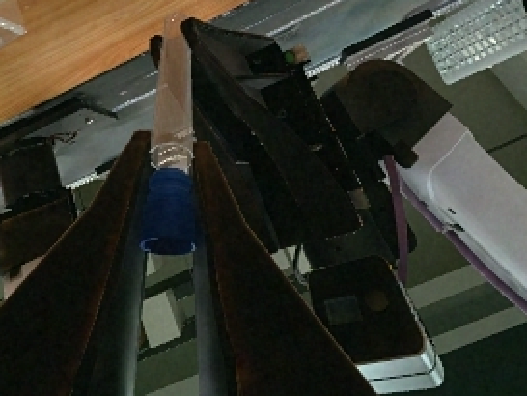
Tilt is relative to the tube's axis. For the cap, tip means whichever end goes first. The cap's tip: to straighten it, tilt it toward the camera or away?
Away, by 9°.
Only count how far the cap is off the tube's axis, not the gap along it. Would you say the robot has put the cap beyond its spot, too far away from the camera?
Yes
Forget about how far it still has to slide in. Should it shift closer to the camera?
Yes
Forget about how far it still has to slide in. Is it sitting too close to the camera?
No
